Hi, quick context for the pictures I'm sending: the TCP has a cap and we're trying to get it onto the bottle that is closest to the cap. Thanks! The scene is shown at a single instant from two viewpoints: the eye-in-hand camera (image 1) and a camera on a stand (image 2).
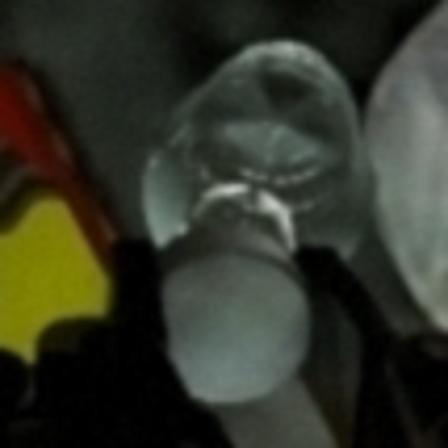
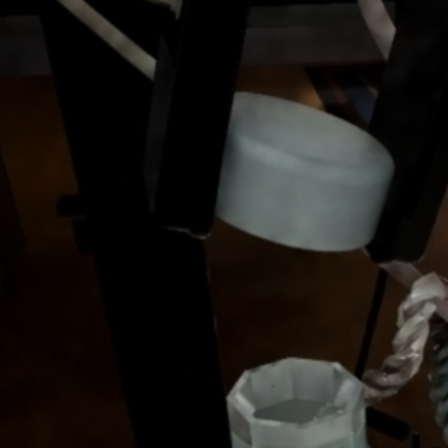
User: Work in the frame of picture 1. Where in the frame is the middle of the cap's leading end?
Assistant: [218, 298]
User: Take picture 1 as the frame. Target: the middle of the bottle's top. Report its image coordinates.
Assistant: [235, 245]
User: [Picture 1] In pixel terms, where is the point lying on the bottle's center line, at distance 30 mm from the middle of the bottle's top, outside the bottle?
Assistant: [218, 289]
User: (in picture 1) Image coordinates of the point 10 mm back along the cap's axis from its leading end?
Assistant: [228, 324]
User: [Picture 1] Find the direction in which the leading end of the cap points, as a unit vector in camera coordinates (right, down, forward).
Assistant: [-0.01, -0.26, 0.96]
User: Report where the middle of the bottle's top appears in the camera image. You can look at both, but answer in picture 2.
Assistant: [295, 390]
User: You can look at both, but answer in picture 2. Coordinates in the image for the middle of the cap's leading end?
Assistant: [283, 206]
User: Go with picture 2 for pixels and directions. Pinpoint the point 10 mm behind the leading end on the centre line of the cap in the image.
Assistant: [298, 141]
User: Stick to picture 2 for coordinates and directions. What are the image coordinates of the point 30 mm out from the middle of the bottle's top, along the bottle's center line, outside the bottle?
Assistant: [282, 226]
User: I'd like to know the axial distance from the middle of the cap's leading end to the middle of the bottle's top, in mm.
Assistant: 33 mm
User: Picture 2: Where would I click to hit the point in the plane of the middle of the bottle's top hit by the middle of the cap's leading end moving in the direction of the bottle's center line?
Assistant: [297, 391]
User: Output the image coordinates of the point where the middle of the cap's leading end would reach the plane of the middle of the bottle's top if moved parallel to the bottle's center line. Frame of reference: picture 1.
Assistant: [236, 247]
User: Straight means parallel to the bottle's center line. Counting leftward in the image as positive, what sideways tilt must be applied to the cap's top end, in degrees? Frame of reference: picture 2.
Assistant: 18°
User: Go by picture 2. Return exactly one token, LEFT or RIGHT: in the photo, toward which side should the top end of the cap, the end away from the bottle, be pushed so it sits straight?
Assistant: LEFT
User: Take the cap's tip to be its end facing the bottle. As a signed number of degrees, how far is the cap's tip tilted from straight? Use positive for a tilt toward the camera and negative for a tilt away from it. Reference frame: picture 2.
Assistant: -3°
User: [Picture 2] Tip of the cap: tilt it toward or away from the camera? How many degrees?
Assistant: Toward, 3°
